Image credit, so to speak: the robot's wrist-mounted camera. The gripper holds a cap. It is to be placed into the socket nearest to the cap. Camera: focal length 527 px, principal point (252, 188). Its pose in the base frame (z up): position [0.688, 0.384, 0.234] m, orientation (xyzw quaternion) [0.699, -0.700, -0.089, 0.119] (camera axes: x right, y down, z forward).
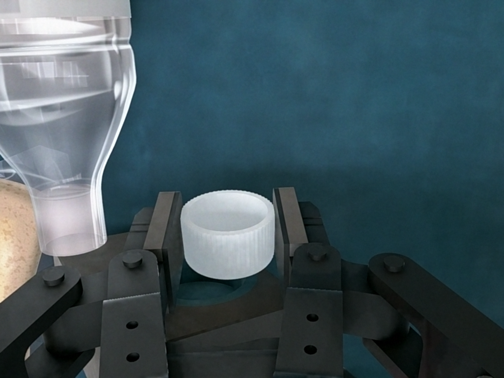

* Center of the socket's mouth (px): (198, 276)
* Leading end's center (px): (229, 255)
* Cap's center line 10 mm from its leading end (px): (228, 230)
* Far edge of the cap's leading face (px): (227, 232)
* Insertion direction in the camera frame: [-0.01, 0.96, 0.29]
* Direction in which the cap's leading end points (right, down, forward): [0.02, 0.90, 0.44]
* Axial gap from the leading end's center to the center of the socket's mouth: 9.3 mm
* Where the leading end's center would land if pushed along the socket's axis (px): (229, 279)
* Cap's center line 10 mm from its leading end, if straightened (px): (229, 228)
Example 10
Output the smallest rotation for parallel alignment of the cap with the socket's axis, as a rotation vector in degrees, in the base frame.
[0, 9, -2]
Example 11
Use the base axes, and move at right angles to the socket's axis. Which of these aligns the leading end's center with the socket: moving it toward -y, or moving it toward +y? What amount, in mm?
11.2 mm +y
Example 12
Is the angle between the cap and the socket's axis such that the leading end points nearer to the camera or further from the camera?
Further
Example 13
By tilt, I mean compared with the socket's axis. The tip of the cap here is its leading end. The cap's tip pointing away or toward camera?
away
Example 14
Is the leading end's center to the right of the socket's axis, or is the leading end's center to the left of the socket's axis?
Right
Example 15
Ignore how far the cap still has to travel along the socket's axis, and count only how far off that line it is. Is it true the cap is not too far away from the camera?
Yes
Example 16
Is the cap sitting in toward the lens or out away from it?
in
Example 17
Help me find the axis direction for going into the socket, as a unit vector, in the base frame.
[-1.00, 0.00, 0.00]
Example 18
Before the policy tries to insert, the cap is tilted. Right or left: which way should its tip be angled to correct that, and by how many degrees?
Left, 2 degrees
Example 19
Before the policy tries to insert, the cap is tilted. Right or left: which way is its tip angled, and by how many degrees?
Right, 2 degrees
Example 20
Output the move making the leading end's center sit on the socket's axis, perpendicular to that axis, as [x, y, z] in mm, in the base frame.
[0.0, 11.2, -2.9]
